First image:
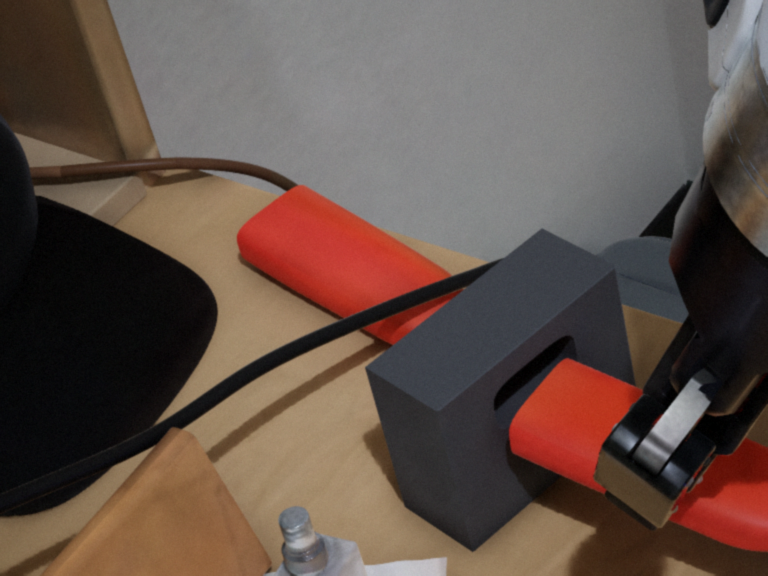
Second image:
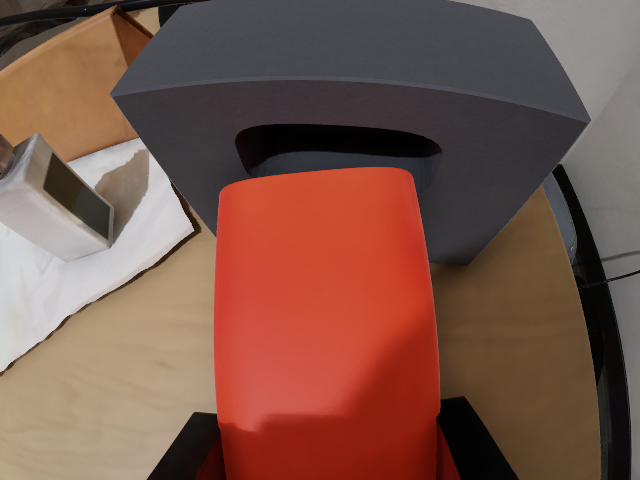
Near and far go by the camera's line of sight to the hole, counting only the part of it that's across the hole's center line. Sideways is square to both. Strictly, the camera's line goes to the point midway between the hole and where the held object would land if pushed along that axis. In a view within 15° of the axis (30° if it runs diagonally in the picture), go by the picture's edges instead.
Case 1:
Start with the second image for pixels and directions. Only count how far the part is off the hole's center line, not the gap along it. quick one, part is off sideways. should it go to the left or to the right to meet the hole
to the right

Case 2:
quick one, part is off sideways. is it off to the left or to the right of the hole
to the left

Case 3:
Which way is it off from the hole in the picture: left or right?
Left

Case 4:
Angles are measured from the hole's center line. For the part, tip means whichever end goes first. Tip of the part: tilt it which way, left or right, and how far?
11° to the right

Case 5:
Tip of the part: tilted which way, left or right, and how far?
11° to the left

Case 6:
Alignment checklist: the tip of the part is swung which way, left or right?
left

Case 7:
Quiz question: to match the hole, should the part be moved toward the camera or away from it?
Toward it

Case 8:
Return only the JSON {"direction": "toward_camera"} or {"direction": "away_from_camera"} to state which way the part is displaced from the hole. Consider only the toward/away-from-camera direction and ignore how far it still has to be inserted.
{"direction": "away_from_camera"}

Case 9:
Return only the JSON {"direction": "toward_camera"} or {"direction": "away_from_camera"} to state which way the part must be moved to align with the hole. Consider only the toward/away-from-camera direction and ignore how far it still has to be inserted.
{"direction": "toward_camera"}

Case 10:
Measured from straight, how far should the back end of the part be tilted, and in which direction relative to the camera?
3°, toward the camera

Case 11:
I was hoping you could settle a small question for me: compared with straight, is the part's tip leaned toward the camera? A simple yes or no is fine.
Yes

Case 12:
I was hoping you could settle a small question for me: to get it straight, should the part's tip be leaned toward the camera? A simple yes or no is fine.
No
